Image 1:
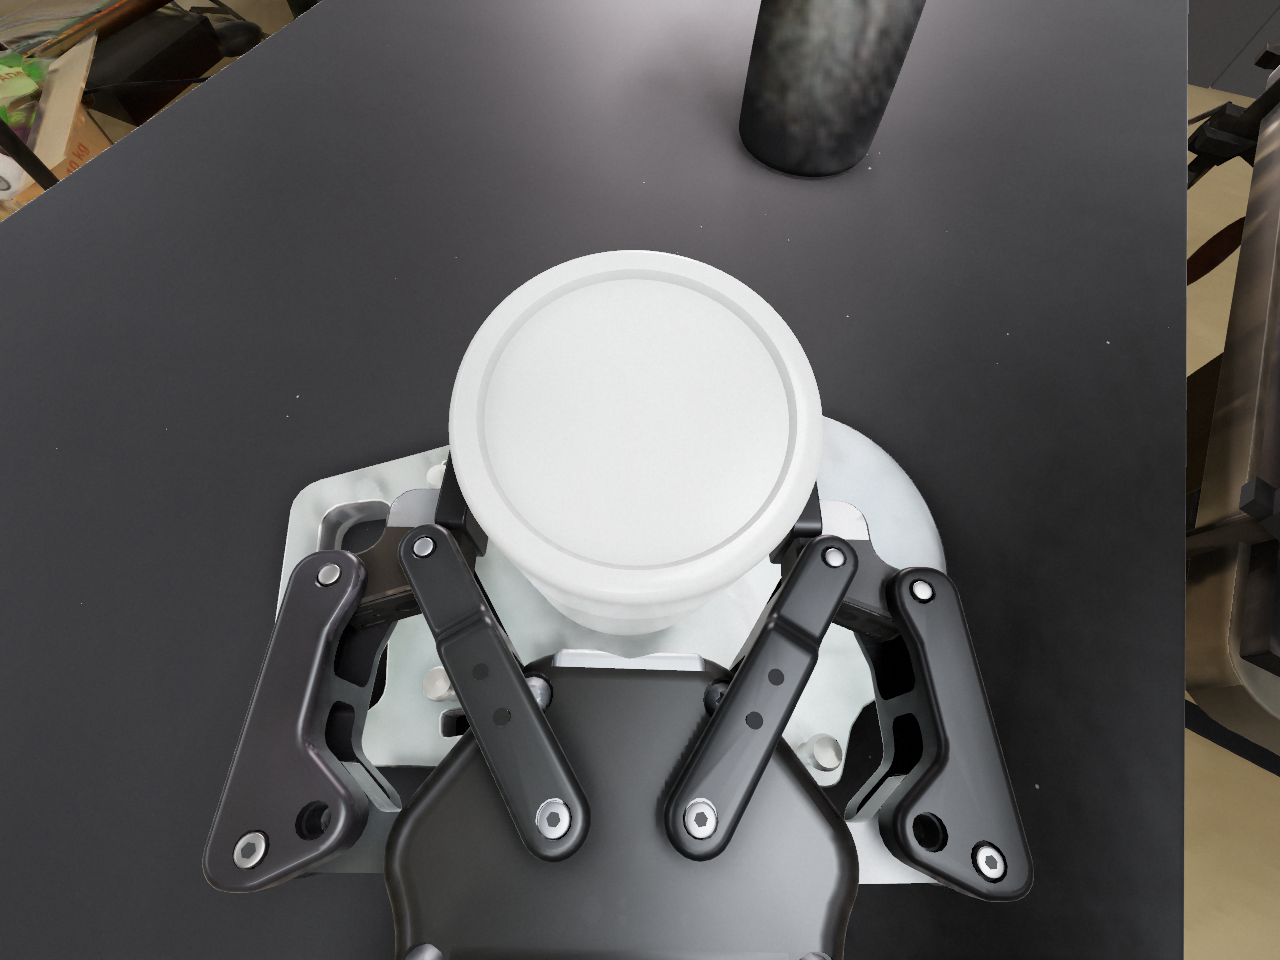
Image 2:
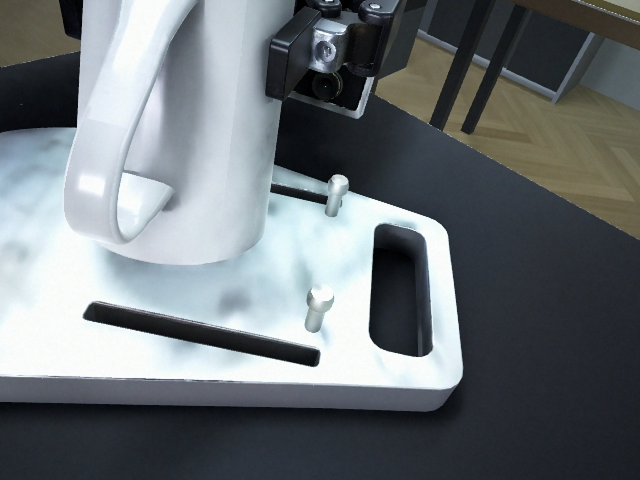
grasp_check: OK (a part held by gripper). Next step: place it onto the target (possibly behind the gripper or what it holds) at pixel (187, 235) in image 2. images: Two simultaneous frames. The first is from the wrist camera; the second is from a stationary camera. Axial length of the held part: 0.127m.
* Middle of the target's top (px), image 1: (621, 560)
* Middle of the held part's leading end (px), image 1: (627, 524)
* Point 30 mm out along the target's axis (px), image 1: (621, 534)
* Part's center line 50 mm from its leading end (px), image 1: (630, 498)
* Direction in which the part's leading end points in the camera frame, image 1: [-0.04, 0.24, 0.97]
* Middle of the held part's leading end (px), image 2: (174, 213)
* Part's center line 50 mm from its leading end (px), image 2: (184, 108)
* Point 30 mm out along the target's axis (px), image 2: (187, 189)
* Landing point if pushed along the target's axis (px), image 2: (175, 244)
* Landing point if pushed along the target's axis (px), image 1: (627, 543)
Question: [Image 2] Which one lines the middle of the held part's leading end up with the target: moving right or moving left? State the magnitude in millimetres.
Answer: Right, 5.7 mm
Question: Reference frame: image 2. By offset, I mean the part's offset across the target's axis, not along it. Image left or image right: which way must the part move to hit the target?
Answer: Image right
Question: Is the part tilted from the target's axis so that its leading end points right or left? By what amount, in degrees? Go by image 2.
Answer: Left, 5.4°
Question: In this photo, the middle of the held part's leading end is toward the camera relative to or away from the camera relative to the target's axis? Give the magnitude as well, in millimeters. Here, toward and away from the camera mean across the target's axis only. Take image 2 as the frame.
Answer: Toward, 6.0 mm
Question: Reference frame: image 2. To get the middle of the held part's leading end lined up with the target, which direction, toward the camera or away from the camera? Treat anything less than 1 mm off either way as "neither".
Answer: Away
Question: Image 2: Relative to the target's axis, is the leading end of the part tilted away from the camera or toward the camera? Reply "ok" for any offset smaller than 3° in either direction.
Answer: Toward
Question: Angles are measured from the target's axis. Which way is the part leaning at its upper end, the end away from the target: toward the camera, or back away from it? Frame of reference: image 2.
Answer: Back away from it
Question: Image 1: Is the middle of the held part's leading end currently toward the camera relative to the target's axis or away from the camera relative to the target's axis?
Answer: Away
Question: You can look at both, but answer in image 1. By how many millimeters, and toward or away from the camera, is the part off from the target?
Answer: 7.9 mm away from the camera.
